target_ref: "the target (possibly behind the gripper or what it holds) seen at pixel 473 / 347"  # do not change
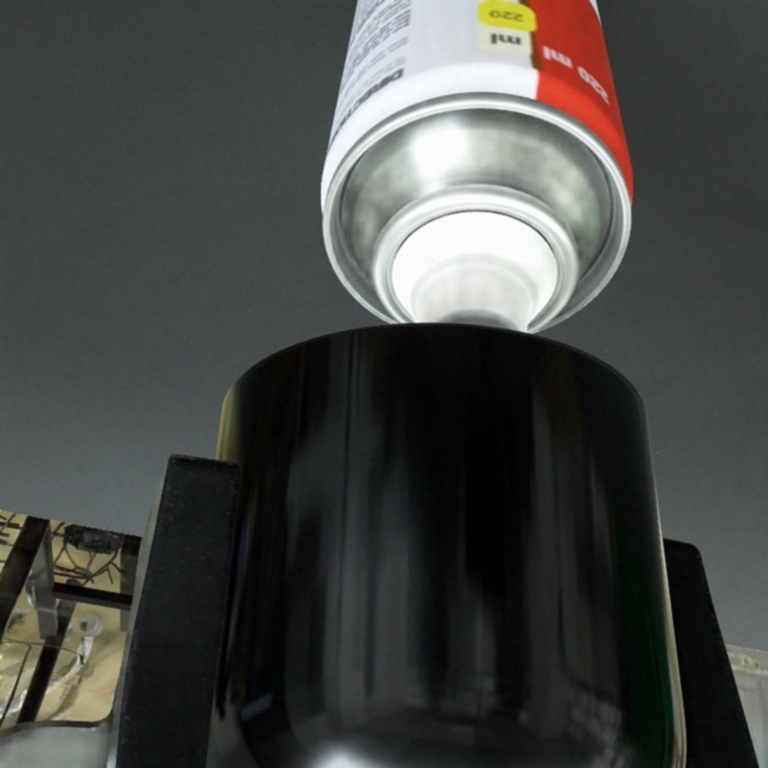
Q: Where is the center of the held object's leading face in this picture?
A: (431, 434)

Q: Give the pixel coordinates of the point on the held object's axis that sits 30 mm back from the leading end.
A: (428, 681)

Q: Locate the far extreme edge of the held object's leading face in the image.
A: (433, 506)

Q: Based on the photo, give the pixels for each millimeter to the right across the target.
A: 6.9

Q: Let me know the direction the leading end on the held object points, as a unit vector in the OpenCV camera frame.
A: [0.04, -0.88, 0.48]

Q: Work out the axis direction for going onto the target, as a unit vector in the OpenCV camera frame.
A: [0.07, -0.76, 0.65]

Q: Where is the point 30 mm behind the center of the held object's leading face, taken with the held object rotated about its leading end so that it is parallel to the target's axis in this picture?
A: (421, 665)

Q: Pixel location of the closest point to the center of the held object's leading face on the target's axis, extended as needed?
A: (473, 452)

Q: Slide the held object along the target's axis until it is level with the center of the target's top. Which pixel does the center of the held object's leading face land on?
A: (435, 329)

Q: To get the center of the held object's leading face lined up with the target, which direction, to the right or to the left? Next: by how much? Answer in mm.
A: Right, 5.5 mm

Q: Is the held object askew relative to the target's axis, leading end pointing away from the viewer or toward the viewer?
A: Toward

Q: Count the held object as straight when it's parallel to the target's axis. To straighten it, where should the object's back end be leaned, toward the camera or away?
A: It should be leaned toward the camera.

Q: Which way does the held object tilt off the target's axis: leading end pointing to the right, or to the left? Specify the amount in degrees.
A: Left, 1°

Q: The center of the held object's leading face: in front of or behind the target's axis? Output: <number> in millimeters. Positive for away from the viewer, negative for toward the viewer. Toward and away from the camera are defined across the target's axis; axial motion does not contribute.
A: -3.6

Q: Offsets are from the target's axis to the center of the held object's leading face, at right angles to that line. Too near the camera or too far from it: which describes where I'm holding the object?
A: Too near the camera.
